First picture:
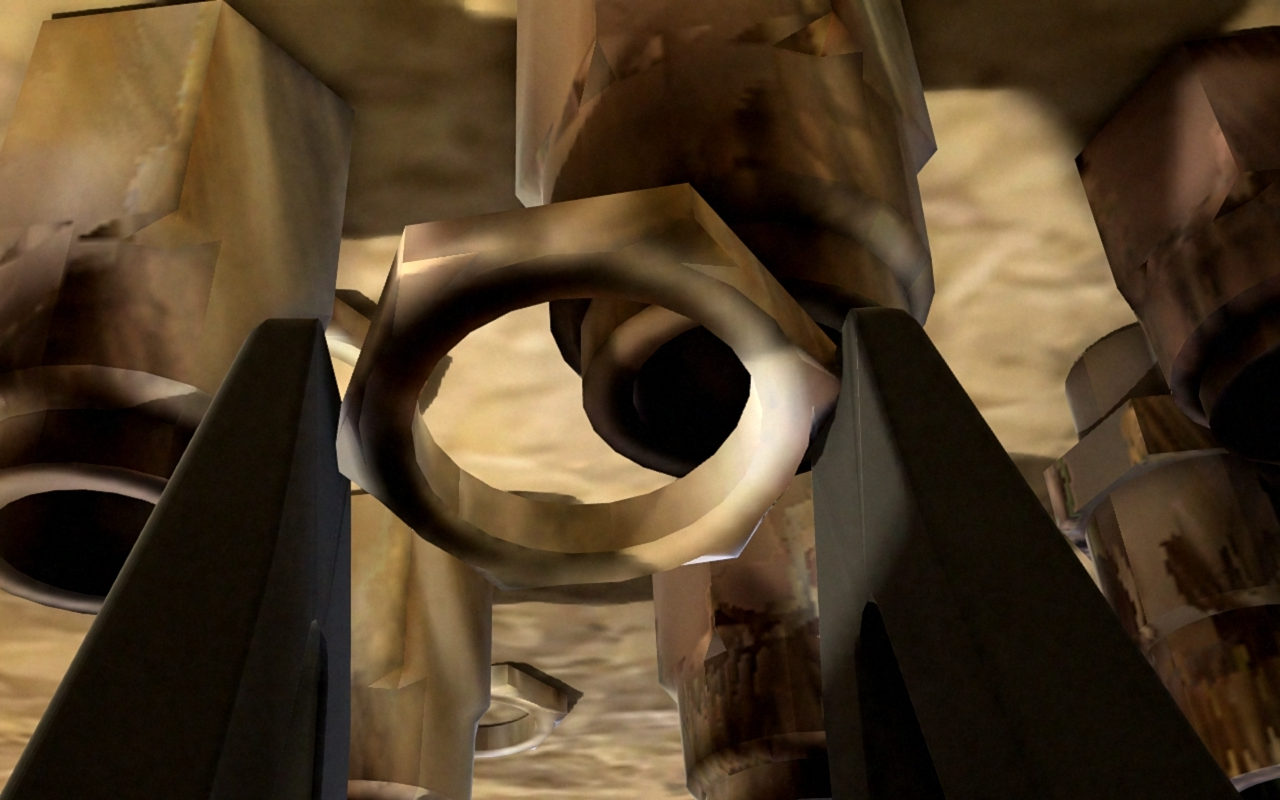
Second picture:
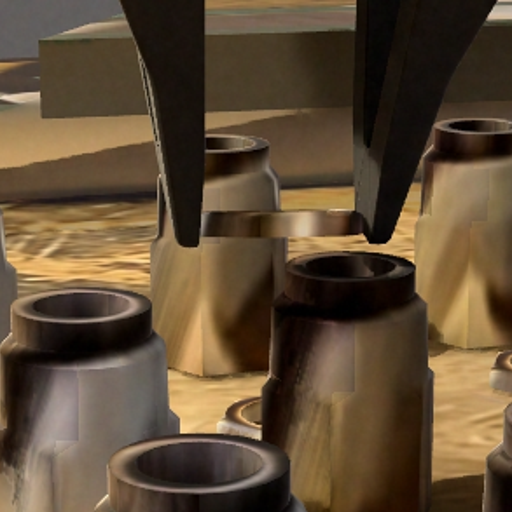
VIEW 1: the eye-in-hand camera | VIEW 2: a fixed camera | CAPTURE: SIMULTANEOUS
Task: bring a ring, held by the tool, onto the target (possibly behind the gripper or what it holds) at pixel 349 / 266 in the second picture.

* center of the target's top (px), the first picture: [749, 390]
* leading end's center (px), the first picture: [585, 387]
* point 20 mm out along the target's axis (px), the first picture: [784, 685]
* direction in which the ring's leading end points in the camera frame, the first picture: [-0.07, -0.67, 0.74]
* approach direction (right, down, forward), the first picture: [-0.05, -0.80, 0.60]
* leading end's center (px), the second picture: [280, 235]
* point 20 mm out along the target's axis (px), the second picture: [351, 143]
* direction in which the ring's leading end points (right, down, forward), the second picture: [0.01, 1.00, 0.08]
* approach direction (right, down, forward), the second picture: [0.00, 0.96, 0.28]
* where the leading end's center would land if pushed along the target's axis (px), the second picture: [280, 259]
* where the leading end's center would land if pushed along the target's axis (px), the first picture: [583, 331]
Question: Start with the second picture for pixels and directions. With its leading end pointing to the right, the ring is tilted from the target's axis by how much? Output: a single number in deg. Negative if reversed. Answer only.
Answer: 1
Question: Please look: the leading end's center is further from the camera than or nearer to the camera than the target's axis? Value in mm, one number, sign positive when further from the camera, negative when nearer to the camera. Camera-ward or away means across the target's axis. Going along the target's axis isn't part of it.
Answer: 4.0
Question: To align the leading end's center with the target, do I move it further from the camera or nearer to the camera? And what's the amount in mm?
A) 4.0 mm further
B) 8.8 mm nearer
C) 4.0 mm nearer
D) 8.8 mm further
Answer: C
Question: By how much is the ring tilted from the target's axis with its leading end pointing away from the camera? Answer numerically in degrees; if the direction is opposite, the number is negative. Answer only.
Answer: -12
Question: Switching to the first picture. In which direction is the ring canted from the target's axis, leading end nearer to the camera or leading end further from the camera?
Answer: further
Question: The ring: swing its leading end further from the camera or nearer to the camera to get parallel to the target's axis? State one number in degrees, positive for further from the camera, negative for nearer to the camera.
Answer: -11
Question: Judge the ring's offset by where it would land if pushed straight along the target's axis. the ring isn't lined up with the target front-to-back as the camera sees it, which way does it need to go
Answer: back, away from the camera
